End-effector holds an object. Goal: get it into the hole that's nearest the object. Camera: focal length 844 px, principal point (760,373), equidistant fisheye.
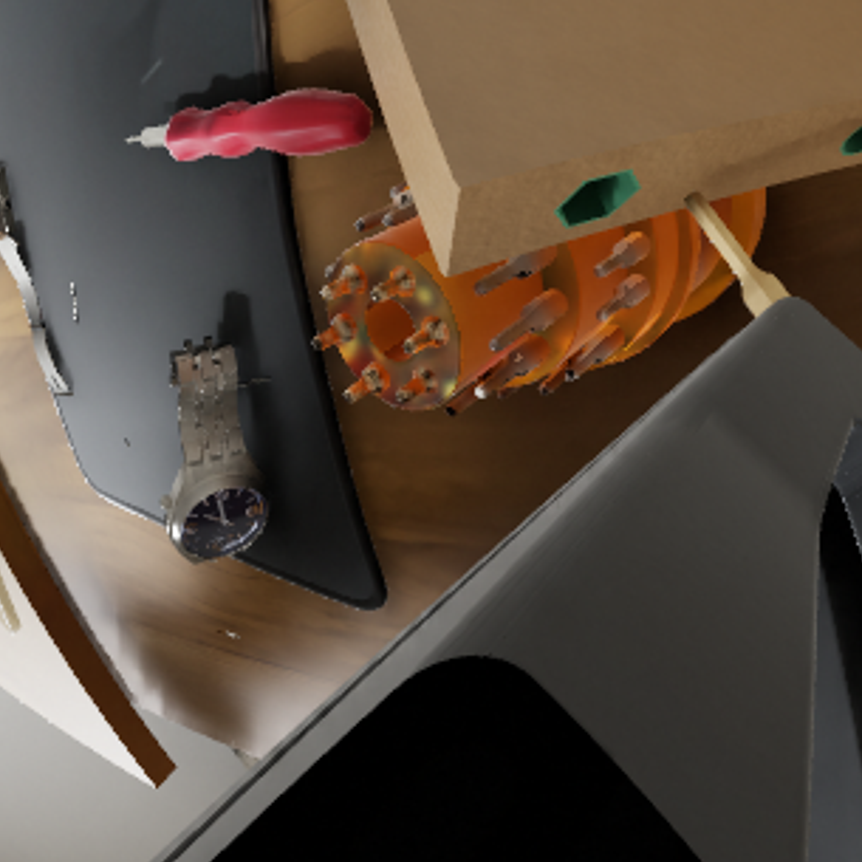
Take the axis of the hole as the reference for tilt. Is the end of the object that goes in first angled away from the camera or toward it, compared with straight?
toward

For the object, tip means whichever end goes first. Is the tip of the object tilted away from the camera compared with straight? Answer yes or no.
no

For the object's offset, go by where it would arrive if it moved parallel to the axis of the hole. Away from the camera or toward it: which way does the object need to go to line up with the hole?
toward

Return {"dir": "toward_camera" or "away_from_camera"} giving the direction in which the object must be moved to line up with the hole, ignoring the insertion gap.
{"dir": "toward_camera"}

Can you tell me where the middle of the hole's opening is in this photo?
(597,199)

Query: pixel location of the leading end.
(688,193)

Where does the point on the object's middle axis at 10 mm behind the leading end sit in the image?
(752,279)

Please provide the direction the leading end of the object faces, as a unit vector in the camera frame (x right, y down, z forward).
[-0.59, -0.81, 0.00]

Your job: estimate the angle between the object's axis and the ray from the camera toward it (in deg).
77°

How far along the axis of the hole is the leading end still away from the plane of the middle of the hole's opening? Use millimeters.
0.5 mm

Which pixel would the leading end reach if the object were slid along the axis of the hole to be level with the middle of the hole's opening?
(686,188)

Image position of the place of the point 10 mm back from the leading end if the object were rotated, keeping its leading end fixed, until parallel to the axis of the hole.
(736,285)
